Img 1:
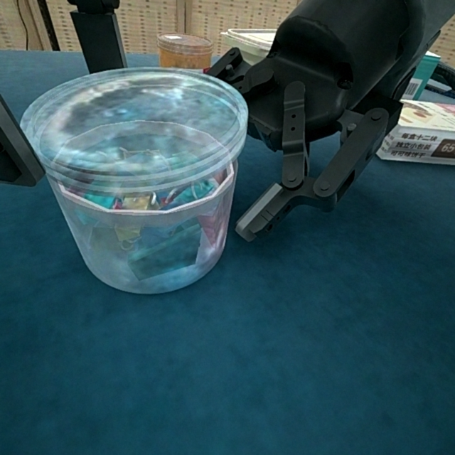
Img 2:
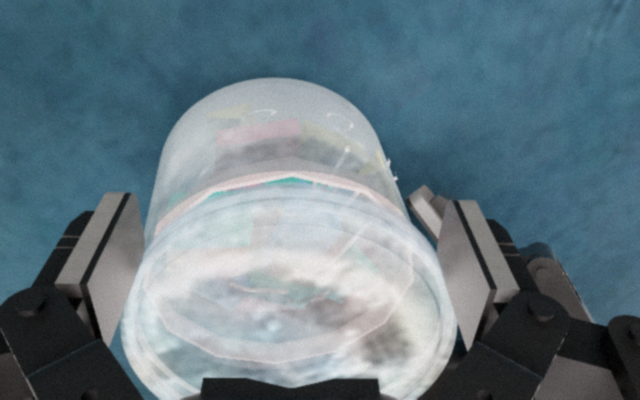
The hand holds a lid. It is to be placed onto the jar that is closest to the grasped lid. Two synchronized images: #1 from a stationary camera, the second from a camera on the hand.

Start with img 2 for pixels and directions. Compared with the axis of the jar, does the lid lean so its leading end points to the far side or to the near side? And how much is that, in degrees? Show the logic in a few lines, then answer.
Leading end at (291, 315)
10 mm back along its center line: (290, 339)
If it were straight, that would be at (293, 341)
The difference has a component of 1.6 px to the near side
At about 1.99 px/mm, that's 1.6 / 1.99 = 0.8 mm
Its back end leans asin(0.8 / 10) = 5° that way, so its leading end points to the far side
Final answer: 5 degrees to the far side
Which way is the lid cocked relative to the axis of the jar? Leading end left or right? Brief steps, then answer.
Leading end at (291, 315)
10 mm back along its center line: (290, 339)
If it were straight, that would be at (293, 341)
The difference has a component of 2.9 px left
At about 3.26 px/mm, that's 2.9 / 3.26 = 0.9 mm
Its back end leans asin(0.9 / 10) = 5° that way, so its leading end points right
Final answer: Right
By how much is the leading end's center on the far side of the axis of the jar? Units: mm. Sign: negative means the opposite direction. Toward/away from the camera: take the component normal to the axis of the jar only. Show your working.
Img 2: leading end at (291, 315), jar at (282, 284)
Img 1: leading end at (146, 129), jar at (149, 156)
Let g be the gap along the axis, d the offset away from img 2's camera, and s the offset to the right in img 2
s ≈ 1.8 mm
In img 2 it looks 10.3 mm out along the axis: 0.74 g + 0.67 d = 10.3
In img 1 it looks 0.0 mm across the axis (right is positive): 0.95 d + 0.3 s = 0.0
Solving: g = 14.4 mm, d = -0.6 mm
Final answer: -0.6
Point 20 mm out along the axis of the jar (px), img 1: (145, 120)
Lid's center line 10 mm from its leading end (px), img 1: (142, 110)
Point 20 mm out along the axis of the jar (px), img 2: (287, 331)
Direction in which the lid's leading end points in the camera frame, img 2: [-0.03, -0.56, 0.83]
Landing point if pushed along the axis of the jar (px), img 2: (288, 282)
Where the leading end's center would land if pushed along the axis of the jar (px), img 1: (149, 154)
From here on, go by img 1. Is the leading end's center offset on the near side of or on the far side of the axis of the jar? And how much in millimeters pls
1.9 mm to the far side
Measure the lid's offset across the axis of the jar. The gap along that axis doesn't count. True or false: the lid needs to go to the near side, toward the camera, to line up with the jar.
True
